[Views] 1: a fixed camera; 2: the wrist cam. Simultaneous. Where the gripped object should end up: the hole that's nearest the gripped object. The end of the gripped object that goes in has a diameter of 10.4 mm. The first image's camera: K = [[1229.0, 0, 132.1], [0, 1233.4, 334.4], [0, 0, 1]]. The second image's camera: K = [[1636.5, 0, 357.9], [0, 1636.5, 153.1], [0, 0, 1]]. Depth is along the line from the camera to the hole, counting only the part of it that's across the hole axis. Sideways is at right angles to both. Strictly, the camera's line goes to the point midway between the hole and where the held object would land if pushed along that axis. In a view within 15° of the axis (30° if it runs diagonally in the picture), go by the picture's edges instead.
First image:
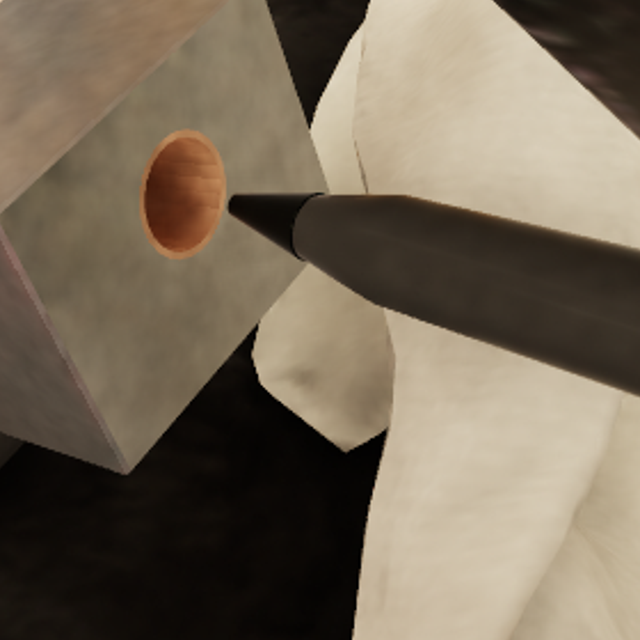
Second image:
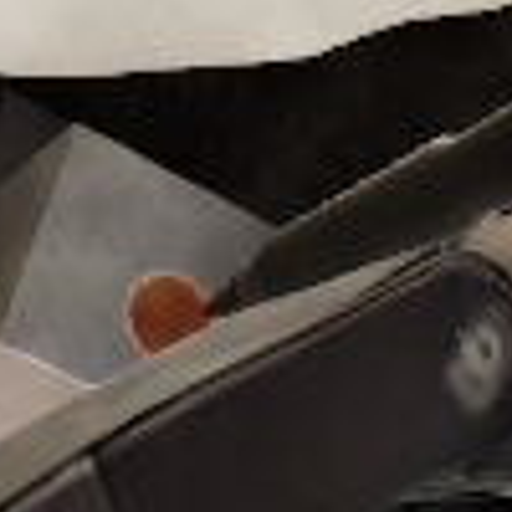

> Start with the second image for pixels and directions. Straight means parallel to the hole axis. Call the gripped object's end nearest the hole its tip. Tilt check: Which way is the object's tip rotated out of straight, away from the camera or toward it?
The tip is rotated 7° toward the camera.

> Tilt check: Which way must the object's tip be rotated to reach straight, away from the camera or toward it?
The tip must be rotated 7° away from the camera.

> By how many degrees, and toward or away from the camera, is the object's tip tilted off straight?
7 degrees, toward the camera.

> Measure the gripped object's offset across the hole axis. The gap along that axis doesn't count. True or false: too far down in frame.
True

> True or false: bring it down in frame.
False

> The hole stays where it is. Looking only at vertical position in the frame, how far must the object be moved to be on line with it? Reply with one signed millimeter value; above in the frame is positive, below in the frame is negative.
+1.8 mm
